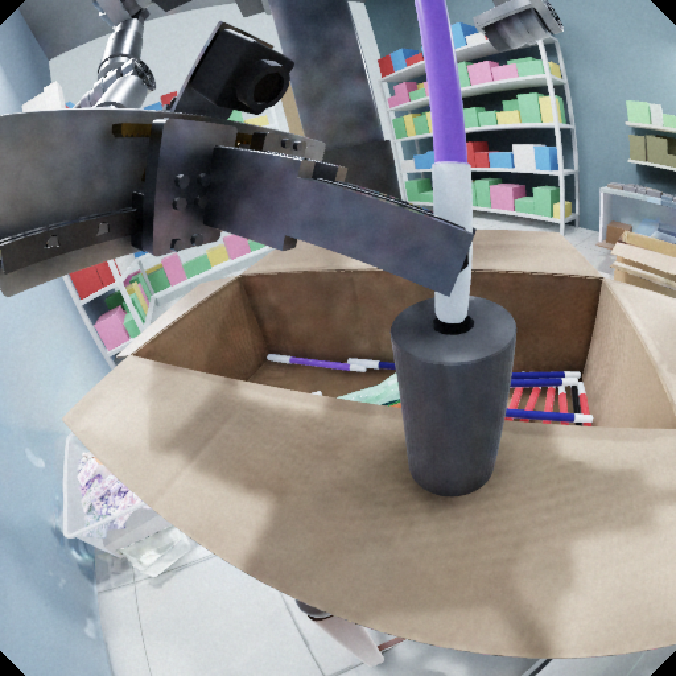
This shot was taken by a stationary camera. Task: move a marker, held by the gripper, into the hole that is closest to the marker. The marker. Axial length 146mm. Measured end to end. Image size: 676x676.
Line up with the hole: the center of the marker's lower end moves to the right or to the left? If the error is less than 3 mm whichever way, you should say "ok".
ok

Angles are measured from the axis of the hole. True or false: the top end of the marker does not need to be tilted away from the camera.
True

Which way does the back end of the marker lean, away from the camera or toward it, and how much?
Away from the camera, 10 degrees.

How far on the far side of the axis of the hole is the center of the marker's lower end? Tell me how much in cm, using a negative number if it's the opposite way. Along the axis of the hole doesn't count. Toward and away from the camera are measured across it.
0.06

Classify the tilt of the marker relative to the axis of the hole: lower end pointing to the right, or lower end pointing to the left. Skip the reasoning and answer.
Left
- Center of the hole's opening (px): (453, 323)
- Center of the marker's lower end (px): (451, 318)
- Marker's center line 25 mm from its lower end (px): (453, 224)
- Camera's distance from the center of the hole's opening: 8.7 cm
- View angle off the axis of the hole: 59°
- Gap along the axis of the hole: 0.11 cm
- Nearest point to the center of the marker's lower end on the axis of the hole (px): (452, 319)
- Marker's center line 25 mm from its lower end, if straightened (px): (443, 227)
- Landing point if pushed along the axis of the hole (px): (451, 322)
